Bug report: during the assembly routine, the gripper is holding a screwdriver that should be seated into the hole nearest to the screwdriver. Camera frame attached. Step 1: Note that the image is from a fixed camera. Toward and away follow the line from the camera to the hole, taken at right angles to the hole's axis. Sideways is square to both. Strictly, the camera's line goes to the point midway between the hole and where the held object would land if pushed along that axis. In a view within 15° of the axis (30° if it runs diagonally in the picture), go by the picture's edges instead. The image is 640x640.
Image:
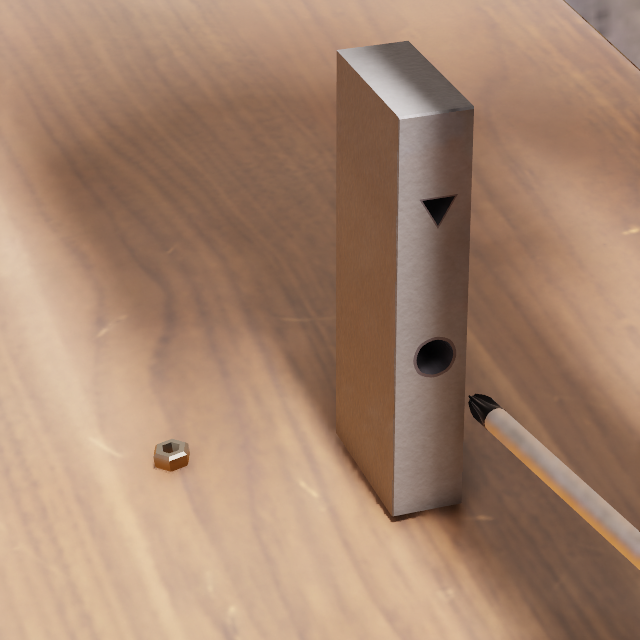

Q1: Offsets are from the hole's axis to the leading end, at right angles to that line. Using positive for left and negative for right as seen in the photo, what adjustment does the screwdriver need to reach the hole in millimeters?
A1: +1.0 mm
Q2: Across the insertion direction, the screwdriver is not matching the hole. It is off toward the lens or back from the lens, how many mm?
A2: Back from the lens, 9.0 mm.
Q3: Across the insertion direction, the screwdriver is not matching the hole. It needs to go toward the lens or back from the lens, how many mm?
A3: Toward the lens, 9.0 mm.
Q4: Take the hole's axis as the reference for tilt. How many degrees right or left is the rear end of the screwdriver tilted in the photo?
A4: 6.2° right.
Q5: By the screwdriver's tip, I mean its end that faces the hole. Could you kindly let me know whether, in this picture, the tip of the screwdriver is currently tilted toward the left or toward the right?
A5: The tip is tilted toward the left.
